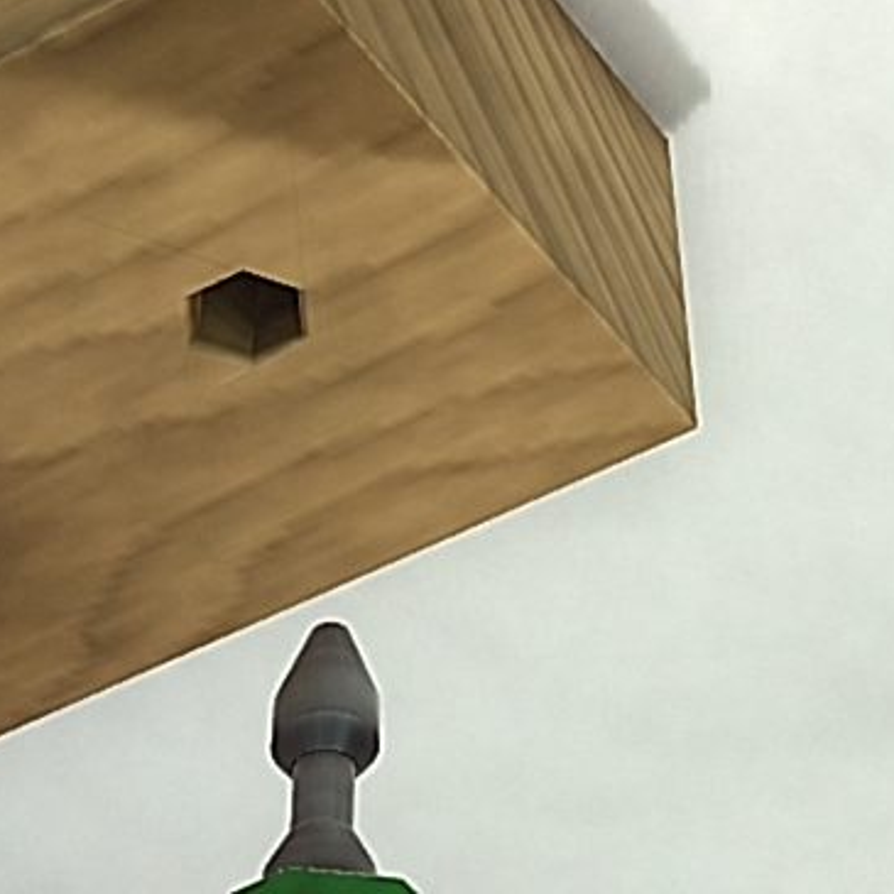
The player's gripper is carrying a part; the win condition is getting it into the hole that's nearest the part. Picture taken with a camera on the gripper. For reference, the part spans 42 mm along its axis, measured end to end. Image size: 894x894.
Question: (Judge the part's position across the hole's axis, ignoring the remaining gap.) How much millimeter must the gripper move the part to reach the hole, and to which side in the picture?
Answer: 4.9 mm to the left
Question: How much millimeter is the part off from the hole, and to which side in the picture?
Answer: 4.9 mm to the right
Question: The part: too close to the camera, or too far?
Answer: Too close
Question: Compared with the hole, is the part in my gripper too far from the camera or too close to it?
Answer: It's too close to the camera.
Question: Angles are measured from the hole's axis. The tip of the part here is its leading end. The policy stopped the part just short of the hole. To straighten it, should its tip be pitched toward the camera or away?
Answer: Its tip should be pitched toward the camera.
